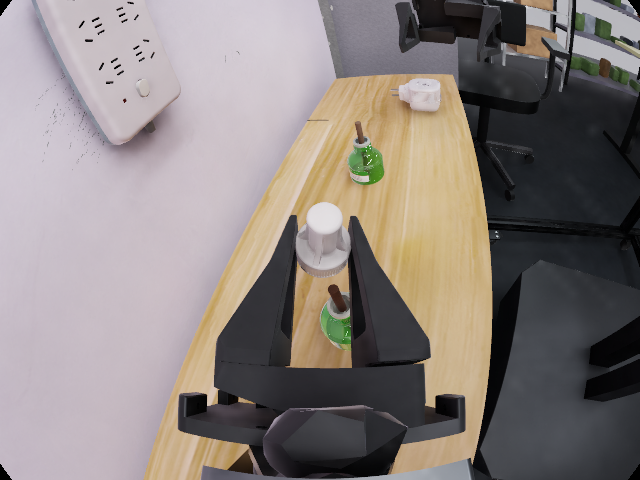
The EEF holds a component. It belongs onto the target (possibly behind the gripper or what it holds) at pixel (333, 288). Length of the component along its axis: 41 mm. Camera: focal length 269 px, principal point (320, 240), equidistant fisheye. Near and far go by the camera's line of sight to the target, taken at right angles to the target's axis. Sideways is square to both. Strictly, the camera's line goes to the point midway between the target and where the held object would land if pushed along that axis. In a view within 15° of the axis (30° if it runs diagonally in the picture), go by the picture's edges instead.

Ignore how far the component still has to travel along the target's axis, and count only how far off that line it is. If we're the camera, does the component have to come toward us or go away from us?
toward us
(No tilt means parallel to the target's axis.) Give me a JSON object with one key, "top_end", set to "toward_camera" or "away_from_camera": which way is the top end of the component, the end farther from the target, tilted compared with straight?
{"top_end": "toward_camera"}
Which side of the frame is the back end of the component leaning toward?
Right
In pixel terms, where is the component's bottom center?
(322, 252)
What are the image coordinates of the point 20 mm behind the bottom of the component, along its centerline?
(323, 237)
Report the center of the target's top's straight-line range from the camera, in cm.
17.7 cm
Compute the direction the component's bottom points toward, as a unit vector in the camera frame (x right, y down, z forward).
[-0.01, 0.40, 0.92]
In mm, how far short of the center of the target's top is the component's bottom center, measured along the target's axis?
36.2 mm
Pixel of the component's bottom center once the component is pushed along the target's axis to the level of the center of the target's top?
(336, 282)
